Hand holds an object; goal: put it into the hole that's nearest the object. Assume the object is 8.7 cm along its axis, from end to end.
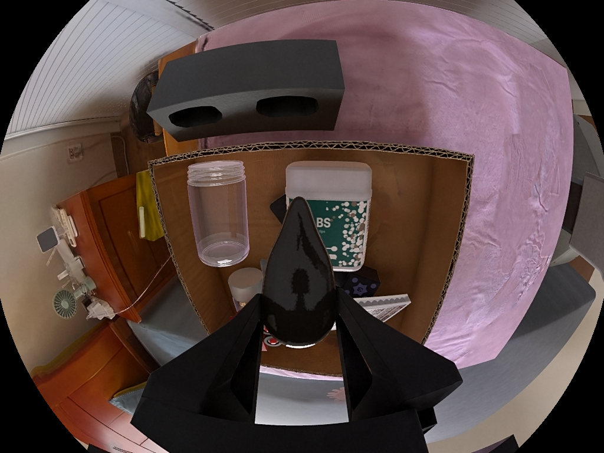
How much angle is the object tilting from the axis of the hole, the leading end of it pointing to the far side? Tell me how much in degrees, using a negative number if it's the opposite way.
6
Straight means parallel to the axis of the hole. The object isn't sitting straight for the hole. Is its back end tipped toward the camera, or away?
Toward
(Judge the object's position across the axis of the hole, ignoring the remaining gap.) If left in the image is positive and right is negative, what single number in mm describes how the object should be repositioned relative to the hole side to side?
+7.4 mm
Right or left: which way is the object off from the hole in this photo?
It's off to the right.
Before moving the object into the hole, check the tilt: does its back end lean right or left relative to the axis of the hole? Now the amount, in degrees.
left, 1°
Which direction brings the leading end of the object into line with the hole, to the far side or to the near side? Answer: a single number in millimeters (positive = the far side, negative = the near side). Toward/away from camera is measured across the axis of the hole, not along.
-8.4
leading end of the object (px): (299, 197)
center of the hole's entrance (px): (287, 106)
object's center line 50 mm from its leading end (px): (299, 284)
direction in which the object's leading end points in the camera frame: [0.00, -0.97, 0.22]
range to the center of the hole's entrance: 14.6 cm
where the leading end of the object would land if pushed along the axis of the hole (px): (298, 114)
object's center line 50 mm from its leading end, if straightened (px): (300, 283)
